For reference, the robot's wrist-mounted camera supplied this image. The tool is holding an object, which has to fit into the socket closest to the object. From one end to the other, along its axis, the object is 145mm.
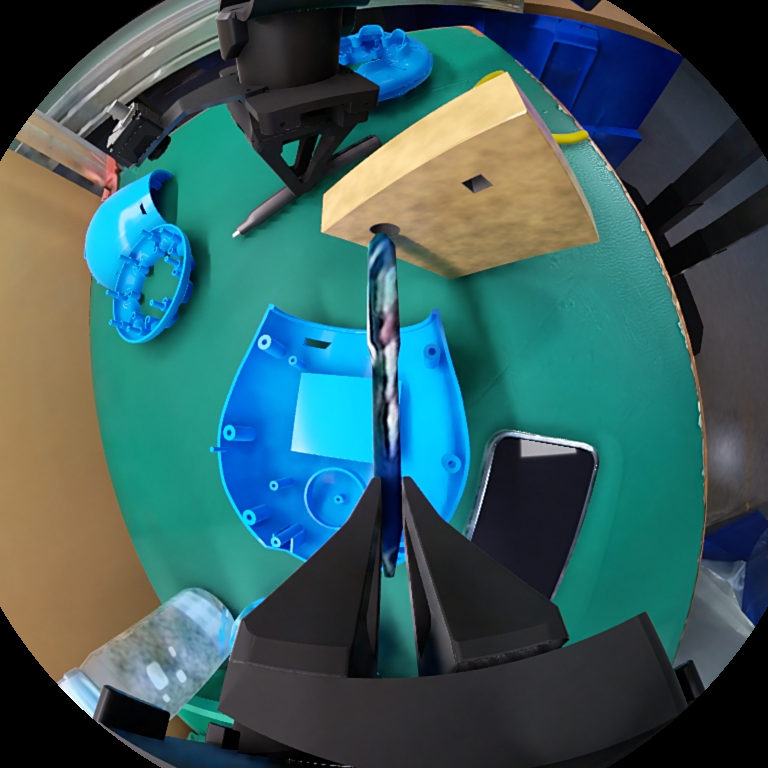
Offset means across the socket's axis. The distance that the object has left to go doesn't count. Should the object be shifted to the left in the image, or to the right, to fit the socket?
It should be shifted to the right.
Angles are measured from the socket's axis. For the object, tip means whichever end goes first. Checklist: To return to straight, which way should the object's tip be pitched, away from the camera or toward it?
The tip should be pitched 6° toward the camera.
